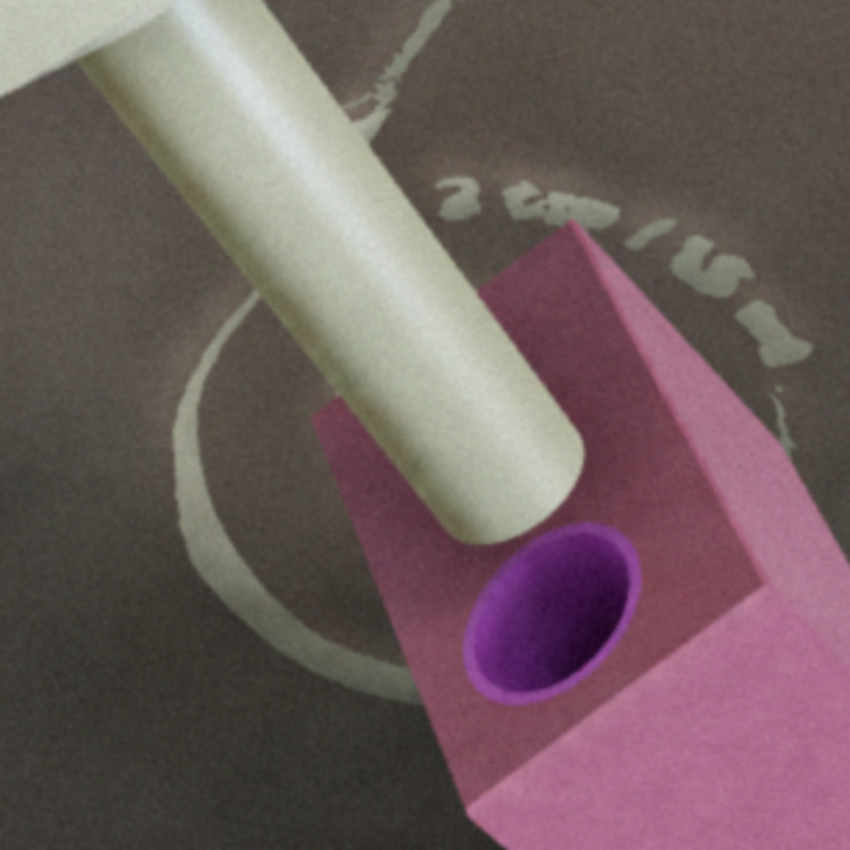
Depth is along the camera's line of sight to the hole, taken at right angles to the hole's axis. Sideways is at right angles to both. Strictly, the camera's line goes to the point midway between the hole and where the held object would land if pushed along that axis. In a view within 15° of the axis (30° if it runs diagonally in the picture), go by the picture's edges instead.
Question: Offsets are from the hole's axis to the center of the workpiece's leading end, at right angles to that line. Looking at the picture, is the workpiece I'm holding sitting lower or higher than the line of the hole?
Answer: higher
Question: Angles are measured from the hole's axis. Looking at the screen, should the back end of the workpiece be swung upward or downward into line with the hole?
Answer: downward
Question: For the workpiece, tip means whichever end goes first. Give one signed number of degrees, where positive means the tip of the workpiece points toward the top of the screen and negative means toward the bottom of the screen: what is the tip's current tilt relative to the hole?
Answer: -7
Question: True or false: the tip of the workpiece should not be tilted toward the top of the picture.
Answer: False
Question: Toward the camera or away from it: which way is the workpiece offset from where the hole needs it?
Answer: Toward
